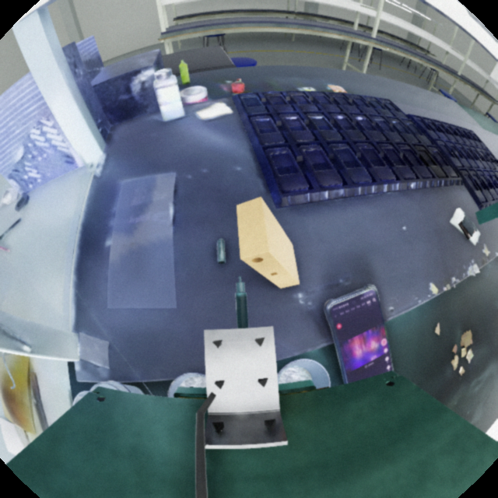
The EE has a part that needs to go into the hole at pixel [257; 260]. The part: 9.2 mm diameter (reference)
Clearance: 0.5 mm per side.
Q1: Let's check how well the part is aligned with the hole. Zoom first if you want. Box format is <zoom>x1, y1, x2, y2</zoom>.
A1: <zoom>180, 220, 280, 320</zoom>
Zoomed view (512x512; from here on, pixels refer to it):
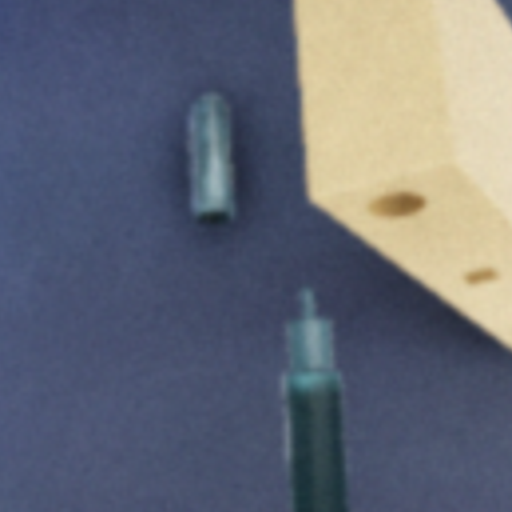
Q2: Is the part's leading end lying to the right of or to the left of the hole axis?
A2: Left
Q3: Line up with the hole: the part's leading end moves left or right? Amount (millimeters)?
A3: 16 mm right
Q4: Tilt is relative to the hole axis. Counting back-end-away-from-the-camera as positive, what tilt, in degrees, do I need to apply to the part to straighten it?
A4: -14.0 degrees
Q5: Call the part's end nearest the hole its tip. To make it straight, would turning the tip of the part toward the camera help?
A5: No
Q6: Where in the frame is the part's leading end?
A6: (306, 286)
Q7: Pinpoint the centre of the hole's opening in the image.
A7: (396, 205)
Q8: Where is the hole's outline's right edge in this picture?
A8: (426, 202)
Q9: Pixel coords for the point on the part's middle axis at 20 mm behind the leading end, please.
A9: (314, 412)
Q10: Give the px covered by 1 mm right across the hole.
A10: 6.0
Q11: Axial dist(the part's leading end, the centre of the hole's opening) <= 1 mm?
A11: No
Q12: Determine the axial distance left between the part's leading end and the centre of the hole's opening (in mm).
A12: 13
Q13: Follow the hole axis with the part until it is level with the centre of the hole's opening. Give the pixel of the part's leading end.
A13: (301, 210)
